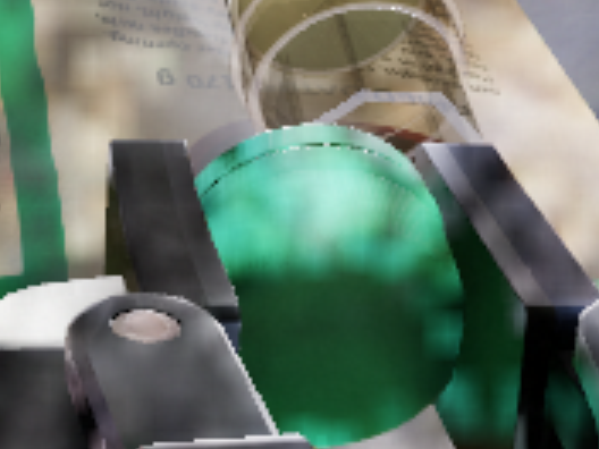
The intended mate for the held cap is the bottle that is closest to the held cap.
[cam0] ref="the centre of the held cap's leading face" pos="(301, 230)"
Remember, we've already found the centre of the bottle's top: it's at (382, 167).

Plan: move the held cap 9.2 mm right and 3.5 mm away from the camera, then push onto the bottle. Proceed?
No. Tilt the held cap's rear end 5° away from the camera, pivoting on its leading end. Then make that move, and guide it straight on.

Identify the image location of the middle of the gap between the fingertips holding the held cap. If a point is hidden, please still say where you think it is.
(293, 231)

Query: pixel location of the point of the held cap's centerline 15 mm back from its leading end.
(327, 332)

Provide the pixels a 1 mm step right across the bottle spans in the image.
10.0

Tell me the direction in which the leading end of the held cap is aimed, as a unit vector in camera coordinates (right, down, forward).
[-0.06, -0.56, 0.83]

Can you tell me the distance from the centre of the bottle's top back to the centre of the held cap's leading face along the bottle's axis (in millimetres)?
9.5 mm

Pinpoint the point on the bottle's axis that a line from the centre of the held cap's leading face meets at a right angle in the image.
(401, 230)

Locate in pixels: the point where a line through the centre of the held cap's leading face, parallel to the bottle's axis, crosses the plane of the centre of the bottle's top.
(286, 166)
